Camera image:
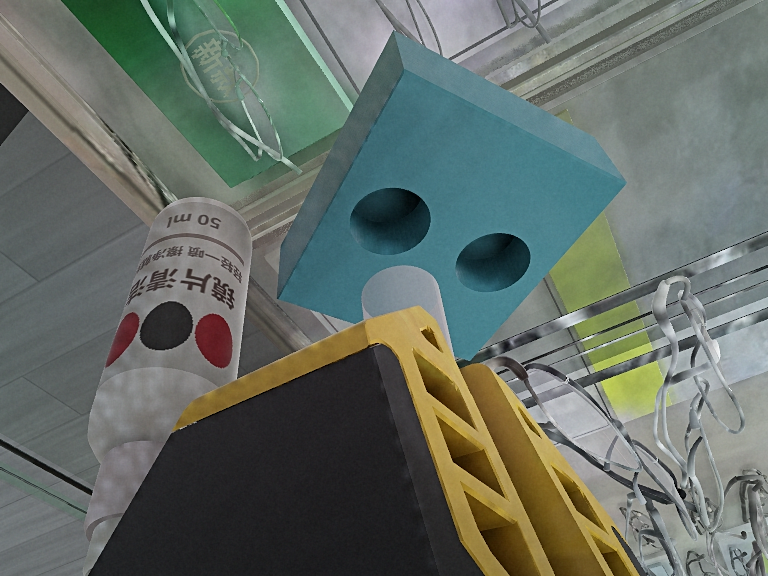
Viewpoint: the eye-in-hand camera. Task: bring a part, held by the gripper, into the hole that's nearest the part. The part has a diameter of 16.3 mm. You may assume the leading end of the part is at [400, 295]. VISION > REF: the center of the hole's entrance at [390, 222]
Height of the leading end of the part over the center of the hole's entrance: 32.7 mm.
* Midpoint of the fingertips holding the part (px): [430, 347]
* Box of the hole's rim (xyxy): [349, 187, 430, 255]
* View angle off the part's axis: 42.3°
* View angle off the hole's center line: 35.4°
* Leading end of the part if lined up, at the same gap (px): [403, 310]
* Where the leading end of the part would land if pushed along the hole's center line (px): [387, 208]
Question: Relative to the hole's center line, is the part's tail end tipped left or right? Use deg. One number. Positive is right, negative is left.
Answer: 0.4
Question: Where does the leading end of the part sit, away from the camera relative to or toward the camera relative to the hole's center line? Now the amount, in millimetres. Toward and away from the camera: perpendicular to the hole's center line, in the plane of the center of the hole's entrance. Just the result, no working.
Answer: Toward, 4 mm
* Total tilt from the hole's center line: 0.4°
